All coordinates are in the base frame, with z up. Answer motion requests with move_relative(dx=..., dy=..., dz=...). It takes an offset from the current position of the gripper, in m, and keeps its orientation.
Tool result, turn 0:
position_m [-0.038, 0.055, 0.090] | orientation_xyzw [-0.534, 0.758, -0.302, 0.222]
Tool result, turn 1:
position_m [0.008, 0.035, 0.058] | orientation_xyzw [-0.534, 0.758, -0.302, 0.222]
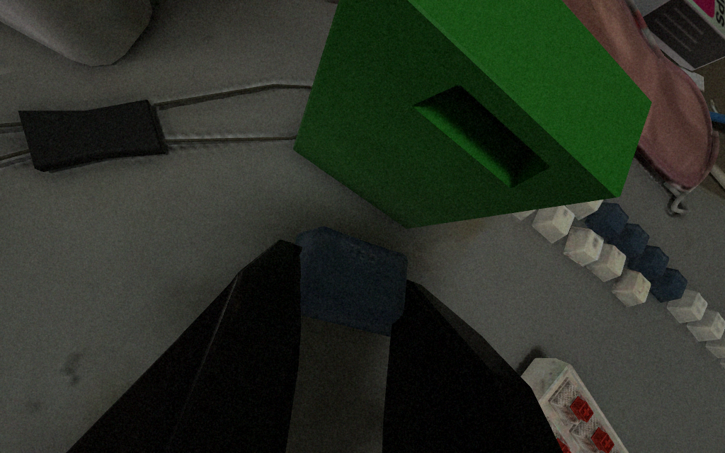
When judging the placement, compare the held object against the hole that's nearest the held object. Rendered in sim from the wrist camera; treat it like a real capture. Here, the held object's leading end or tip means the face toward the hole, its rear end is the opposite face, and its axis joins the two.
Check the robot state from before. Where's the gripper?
[0.008, 0.035, 0.058]
